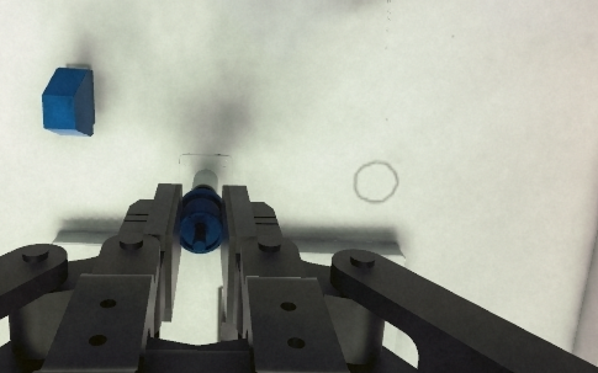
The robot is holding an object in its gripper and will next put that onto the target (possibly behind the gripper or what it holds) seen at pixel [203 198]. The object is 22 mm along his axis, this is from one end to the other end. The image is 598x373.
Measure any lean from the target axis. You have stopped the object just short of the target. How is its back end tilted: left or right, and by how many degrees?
Right, 4°

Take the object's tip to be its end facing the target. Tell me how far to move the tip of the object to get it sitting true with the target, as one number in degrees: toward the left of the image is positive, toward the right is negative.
-4°

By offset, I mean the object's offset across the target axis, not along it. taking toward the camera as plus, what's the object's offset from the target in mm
-2.7 mm

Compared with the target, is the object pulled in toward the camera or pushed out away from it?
Pushed out

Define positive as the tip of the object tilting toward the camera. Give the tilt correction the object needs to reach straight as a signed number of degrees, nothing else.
-4

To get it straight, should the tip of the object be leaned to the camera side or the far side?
Lean it 4° to the far side.
